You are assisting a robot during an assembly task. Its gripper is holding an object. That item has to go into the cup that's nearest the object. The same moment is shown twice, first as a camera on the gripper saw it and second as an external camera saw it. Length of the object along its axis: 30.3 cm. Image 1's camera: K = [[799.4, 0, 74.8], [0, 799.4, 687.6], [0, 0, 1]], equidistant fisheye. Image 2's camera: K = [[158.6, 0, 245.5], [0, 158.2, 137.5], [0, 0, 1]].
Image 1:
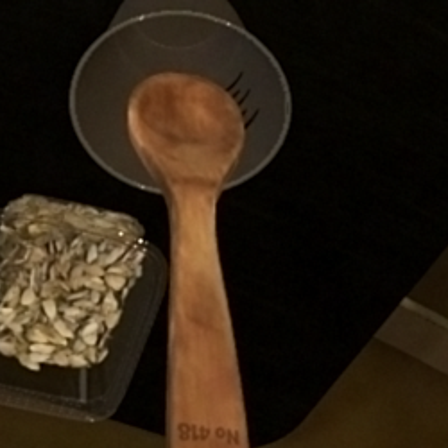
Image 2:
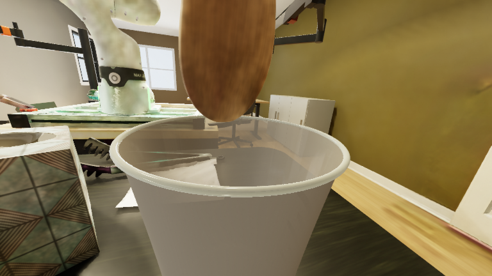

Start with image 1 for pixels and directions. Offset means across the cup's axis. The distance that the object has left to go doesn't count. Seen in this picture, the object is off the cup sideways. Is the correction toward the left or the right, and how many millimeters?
Toward the left, 1.2 mm
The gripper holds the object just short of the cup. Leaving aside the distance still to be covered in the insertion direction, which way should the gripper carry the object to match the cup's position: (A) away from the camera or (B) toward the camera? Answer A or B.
A
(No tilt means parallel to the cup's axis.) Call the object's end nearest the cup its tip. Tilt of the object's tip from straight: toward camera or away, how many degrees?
Toward, 3.7°
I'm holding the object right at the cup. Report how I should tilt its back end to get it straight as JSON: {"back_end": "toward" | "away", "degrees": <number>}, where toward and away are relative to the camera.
{"back_end": "toward", "degrees": 3.7}
